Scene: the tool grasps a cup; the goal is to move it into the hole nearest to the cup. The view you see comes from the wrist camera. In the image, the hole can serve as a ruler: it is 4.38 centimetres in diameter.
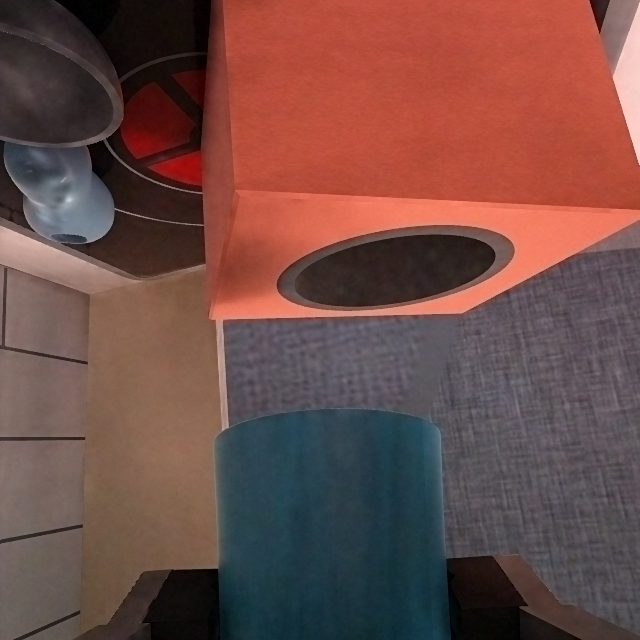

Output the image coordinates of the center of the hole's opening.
[392, 277]

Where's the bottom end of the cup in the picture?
[326, 442]

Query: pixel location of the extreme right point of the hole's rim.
[492, 264]

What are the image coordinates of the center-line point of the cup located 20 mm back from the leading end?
[331, 558]

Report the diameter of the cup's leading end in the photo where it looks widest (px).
227

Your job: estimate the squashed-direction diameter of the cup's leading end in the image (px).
57

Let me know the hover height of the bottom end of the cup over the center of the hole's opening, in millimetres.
33.8

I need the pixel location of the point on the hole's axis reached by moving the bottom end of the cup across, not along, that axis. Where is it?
[415, 432]

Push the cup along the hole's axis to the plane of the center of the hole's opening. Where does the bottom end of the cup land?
[309, 275]

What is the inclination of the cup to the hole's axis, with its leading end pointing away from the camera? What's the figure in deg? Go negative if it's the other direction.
14

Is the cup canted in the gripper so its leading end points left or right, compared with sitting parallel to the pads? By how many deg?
0°

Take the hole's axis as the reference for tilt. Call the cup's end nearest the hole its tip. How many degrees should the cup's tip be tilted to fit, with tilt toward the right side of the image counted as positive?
-2°

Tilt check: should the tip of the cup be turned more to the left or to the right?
left

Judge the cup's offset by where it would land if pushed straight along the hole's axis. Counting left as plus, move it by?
-17.6 mm

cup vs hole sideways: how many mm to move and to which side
17.6 mm, right

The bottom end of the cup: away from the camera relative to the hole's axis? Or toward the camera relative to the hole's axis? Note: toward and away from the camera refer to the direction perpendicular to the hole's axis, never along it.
Toward

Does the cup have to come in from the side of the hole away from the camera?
No
